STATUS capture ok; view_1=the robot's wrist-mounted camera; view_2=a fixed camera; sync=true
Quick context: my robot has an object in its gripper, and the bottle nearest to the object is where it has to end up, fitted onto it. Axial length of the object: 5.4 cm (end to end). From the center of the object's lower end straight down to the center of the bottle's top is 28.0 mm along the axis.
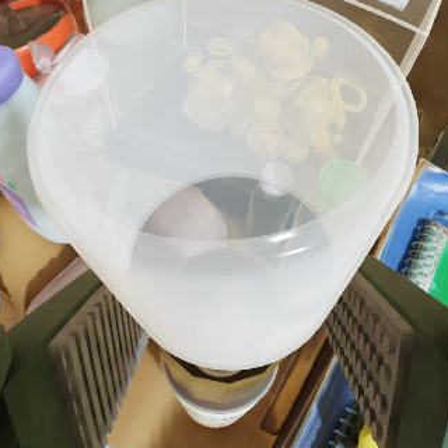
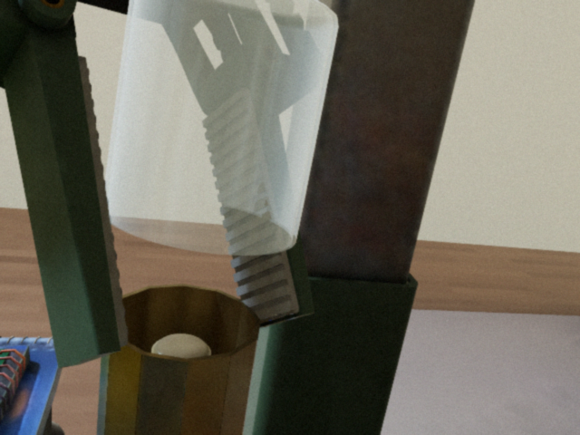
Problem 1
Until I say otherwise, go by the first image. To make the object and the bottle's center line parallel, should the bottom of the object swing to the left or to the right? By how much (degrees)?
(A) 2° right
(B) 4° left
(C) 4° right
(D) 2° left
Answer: B

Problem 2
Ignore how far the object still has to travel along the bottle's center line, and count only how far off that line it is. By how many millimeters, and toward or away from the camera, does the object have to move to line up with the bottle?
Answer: 3.4 mm toward the camera.

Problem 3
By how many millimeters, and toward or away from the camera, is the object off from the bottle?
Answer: 3.4 mm away from the camera.

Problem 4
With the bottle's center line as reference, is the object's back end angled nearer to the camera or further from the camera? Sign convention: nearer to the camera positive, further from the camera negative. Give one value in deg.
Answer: 2

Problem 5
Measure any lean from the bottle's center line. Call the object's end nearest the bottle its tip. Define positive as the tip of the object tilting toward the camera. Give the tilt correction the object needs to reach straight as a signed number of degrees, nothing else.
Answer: 2
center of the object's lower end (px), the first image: [231, 263]
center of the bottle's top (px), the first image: [225, 315]
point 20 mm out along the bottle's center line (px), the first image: [228, 290]
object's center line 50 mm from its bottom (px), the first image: [220, 106]
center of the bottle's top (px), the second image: [185, 317]
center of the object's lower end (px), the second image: [202, 223]
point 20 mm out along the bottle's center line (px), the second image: [192, 247]
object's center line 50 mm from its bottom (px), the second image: [237, 11]
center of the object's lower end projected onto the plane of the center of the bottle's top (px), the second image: [190, 323]
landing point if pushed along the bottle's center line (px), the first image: [226, 303]

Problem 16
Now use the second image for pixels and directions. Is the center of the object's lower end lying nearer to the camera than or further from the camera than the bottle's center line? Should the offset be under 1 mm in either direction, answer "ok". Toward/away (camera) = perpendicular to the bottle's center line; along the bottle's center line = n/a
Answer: nearer

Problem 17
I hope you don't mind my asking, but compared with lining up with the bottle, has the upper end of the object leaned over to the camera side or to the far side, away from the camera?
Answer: Far side

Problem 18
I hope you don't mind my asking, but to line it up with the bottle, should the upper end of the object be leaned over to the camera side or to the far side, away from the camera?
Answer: Camera side
